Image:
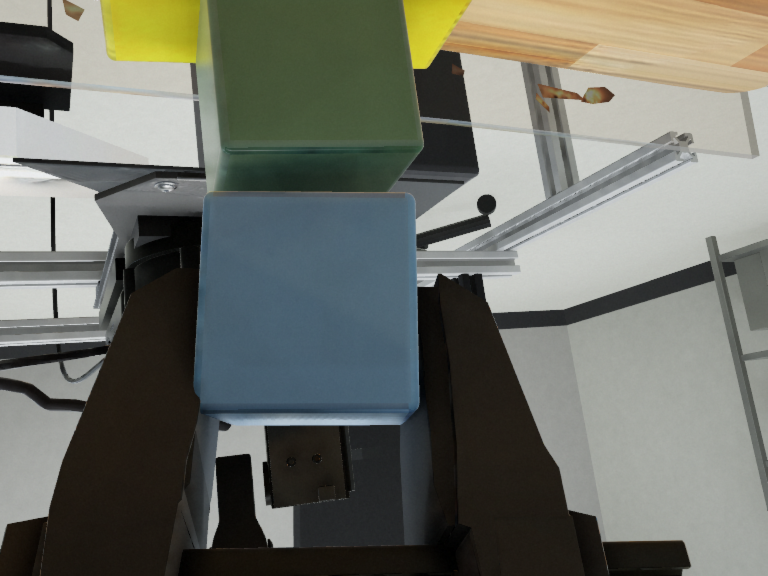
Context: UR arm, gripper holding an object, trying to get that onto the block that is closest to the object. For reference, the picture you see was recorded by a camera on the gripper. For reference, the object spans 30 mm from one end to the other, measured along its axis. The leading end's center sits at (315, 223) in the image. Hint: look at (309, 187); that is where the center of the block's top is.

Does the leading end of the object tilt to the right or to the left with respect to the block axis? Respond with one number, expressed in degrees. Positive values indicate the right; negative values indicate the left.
7
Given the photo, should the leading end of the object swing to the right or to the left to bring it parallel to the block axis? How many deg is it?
left, 7 degrees
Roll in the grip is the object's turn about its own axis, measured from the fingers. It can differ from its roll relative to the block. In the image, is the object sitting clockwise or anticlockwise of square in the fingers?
anticlockwise
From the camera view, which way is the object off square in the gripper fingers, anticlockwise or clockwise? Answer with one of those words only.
anticlockwise
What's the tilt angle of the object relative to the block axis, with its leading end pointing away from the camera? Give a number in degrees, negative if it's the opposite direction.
1
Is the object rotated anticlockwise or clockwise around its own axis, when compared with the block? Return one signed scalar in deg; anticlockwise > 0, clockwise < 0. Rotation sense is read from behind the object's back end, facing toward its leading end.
14
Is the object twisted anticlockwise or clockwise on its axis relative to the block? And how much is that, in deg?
anticlockwise, 14 degrees
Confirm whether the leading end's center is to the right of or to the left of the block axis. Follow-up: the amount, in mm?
right, 0.2 mm
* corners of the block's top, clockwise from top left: (220, 150), (428, 148), (374, 215), (208, 221)
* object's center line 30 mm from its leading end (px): (311, 419)
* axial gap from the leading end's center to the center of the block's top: 5.8 mm
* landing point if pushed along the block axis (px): (311, 187)
